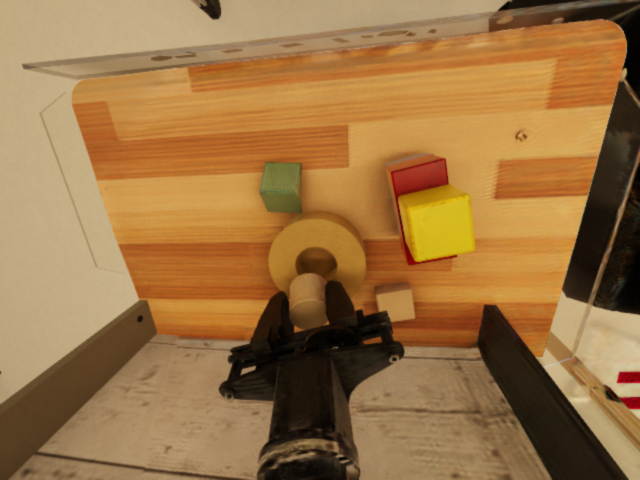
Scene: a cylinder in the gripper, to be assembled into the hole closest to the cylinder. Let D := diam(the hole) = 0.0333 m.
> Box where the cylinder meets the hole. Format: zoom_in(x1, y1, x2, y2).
zoom_in(250, 230, 360, 340)
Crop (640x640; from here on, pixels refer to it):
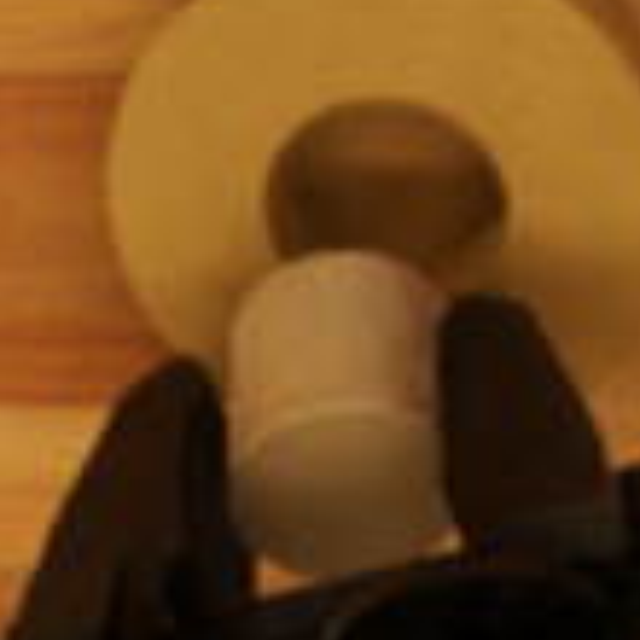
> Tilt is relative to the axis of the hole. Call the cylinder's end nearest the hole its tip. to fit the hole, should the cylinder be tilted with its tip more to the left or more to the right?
right
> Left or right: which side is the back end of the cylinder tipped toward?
Right
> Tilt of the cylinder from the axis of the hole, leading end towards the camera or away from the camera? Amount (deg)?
8 degrees towards
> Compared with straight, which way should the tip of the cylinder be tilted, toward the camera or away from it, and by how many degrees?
Away from the camera, 8°
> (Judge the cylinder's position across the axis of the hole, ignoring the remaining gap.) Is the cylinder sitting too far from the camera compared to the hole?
Yes
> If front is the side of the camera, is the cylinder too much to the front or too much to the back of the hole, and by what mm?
Too much to the back, 14.9 mm.
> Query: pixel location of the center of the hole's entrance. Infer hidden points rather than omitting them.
x=385, y=212
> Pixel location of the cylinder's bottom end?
x=343, y=334
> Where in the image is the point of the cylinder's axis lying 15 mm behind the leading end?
x=346, y=414
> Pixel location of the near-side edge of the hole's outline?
x=418, y=103
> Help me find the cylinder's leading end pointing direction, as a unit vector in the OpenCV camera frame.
[-0.06, -0.52, 0.85]
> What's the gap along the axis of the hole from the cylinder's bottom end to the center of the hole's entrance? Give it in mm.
8.4 mm
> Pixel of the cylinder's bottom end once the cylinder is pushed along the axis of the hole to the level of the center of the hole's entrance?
x=353, y=303
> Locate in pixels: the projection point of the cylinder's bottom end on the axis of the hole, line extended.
x=376, y=240
